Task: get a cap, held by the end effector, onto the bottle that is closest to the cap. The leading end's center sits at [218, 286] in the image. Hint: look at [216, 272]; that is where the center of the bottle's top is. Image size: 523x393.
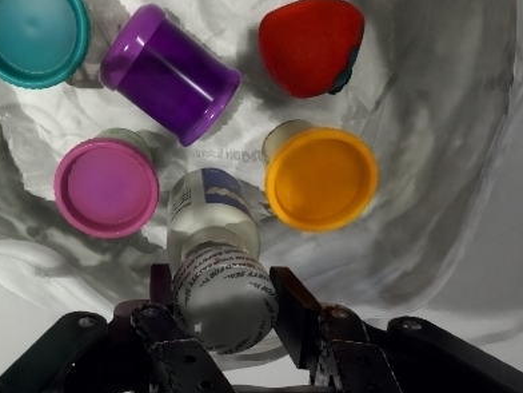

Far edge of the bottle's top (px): [221, 303]
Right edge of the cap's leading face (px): [263, 278]
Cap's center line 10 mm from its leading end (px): [222, 300]
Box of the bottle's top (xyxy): [179, 240, 253, 303]
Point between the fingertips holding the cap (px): [217, 285]
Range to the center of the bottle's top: 19.3 cm
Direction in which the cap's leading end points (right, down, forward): [-0.03, -0.37, 0.93]
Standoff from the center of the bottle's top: 17.4 mm
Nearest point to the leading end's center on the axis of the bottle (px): [220, 296]
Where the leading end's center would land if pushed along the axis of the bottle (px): [214, 263]
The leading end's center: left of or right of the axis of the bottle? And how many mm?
0.3 mm left
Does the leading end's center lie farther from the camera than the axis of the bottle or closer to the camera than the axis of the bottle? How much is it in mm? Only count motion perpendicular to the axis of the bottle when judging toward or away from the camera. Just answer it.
4.9 mm closer
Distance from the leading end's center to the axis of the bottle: 4.9 mm
